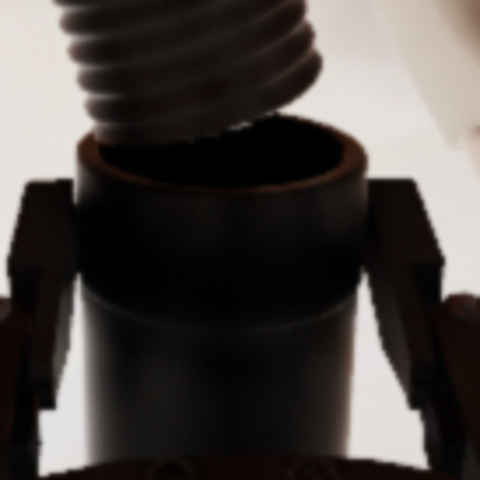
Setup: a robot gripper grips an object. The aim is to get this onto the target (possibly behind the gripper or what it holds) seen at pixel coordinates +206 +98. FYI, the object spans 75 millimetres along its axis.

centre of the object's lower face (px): [220, 145]
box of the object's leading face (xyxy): [75, 105, 367, 196]
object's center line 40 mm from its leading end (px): [216, 395]
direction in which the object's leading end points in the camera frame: [0.01, -0.99, -0.16]
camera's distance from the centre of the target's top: 17.8 cm
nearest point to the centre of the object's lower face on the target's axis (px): [220, 145]
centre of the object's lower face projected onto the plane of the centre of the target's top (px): [207, 98]
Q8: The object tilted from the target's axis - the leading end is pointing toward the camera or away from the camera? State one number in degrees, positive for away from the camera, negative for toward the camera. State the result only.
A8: 0
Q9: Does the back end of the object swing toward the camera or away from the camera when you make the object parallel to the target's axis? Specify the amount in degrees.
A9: 0 degrees
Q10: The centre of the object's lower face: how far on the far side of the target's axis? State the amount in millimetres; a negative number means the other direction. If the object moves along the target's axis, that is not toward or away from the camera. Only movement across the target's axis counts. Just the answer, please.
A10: -0.1
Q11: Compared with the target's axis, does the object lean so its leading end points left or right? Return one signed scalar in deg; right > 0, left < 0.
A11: 16
